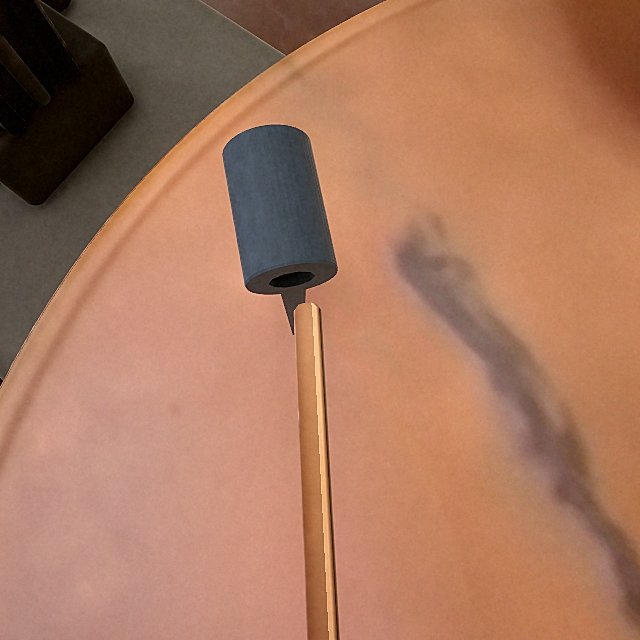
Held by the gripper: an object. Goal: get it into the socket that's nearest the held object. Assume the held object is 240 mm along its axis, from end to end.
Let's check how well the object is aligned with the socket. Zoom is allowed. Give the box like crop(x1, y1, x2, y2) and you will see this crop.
crop(200, 230, 420, 450)
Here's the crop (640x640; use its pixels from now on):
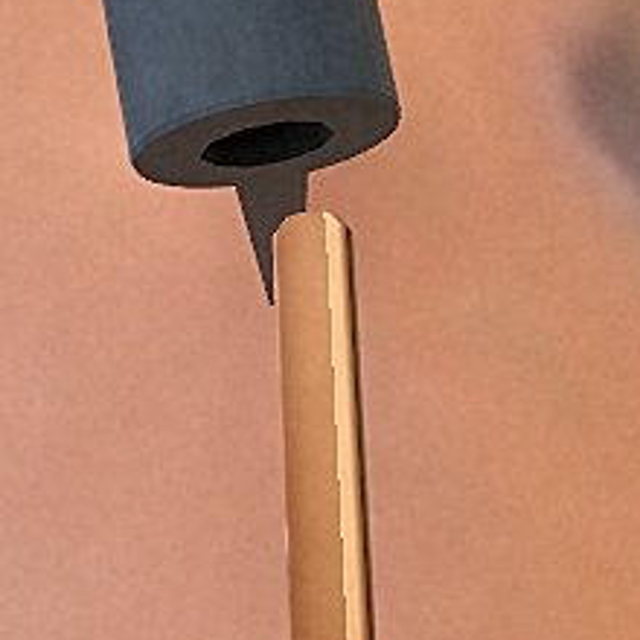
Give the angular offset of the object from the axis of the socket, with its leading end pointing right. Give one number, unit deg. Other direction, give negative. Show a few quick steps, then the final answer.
Leading end at (312,222)
20 mm back along its center line: (325,501)
If it were straight, that would be at (367,500)
The difference has a component of 41.2 px left
At about 14.74 px/mm, that's 41.2 / 14.74 = 2.8 mm
Its rear end leans asin(2.8 / 20) = 8° that way, so its leading end points right
Answer: 8
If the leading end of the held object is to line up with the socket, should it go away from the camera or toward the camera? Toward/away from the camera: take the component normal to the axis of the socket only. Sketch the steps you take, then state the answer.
Leading end at (312,222), socket at (267,145)
Gap along the axis ≈ 8.3 mm
Pushed straight in, it lands at (290,112)
Its miss has a component of 27.2 px toward the camera
Scale that way ≈ 4.03 px/mm
Offset = 27.2 / 4.03 = 6.7 mm
Answer: Away
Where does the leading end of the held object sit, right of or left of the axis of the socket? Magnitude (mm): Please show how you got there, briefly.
Leading end at (312,222), socket at (267,145)
Gap along the axis ≈ 8.3 mm
Pushed straight in, it lands at (290,112)
Its miss has a component of 28.5 px right
Scale that way ≈ 13.34 px/mm
Offset = 28.5 / 13.34 = 2.1 mm
Answer: 2.1 mm right
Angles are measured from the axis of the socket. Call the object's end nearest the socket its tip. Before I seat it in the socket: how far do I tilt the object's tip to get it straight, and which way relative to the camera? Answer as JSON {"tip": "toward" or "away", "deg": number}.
{"tip": "toward", "deg": 7}
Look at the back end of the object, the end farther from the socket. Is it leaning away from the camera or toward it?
Toward it
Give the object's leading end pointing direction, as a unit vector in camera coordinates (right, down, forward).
[-0.05, -0.95, 0.32]
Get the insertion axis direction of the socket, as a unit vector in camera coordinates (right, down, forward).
[-0.19, -0.96, 0.20]
